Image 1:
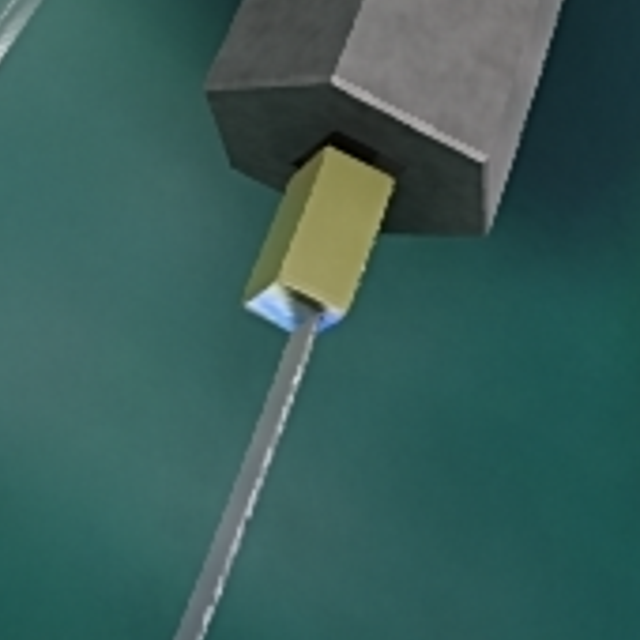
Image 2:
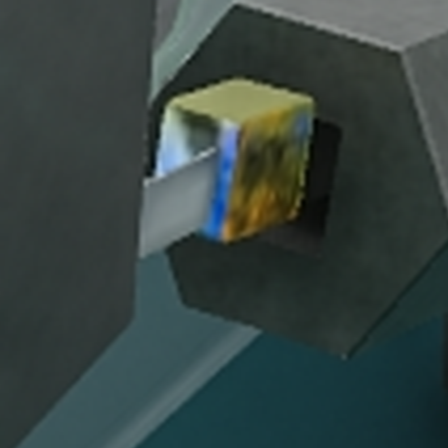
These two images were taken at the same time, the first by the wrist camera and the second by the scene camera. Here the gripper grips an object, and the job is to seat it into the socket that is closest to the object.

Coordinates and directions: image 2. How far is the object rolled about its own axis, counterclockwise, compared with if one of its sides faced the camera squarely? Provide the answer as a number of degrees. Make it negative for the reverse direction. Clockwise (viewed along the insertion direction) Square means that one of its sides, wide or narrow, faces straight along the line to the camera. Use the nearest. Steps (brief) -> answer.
Across its leading end, its midline runs from (262,208) to (281,85)
Square to the camera, that would run from (292,208) to (251,86)
So it's rolled about 30° clockwise
Final answer: -30
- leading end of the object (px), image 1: (342,176)
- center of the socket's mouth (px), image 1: (347,166)
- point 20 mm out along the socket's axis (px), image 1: (252,404)
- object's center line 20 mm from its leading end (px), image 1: (248,421)
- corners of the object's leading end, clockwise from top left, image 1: (290,178), (331,141), (398,174), (353,209)
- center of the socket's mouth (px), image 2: (289,180)
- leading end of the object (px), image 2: (271,147)
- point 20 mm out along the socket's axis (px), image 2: (150,238)
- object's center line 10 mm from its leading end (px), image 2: (204,170)
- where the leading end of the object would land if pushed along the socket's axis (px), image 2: (285,141)
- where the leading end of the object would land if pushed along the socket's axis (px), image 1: (352,152)
